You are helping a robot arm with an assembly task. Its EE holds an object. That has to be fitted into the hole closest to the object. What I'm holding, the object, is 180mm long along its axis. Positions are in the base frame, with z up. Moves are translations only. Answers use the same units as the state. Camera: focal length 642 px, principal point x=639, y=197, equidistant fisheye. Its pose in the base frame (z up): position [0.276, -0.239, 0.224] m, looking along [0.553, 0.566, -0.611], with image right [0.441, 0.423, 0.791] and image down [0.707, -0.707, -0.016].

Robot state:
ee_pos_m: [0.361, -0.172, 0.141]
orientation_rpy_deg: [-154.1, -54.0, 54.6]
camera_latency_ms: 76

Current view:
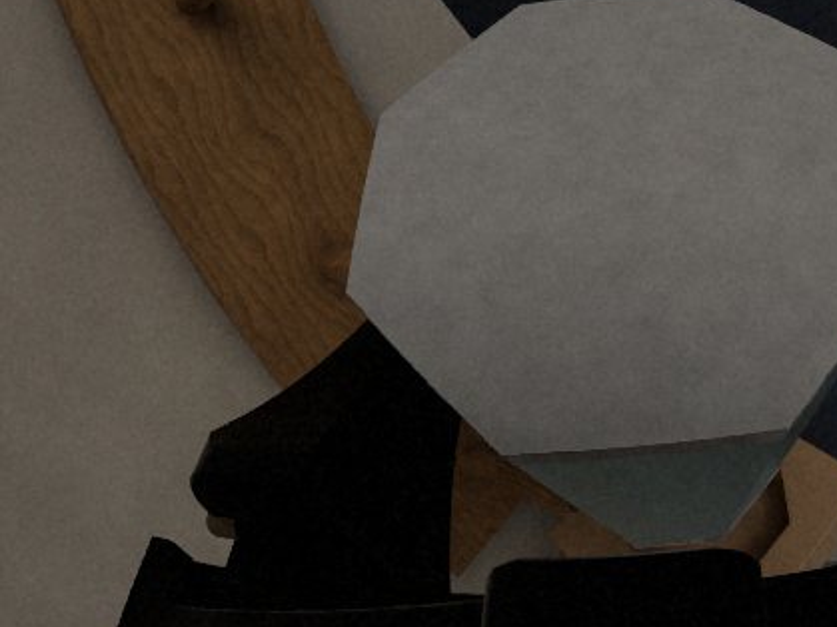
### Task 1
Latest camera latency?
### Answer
76 ms
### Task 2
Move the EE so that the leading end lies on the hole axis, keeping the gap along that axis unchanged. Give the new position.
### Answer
[0.361, -0.172, 0.140]
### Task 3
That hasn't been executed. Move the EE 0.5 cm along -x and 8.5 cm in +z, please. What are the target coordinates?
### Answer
[0.356, -0.172, 0.226]
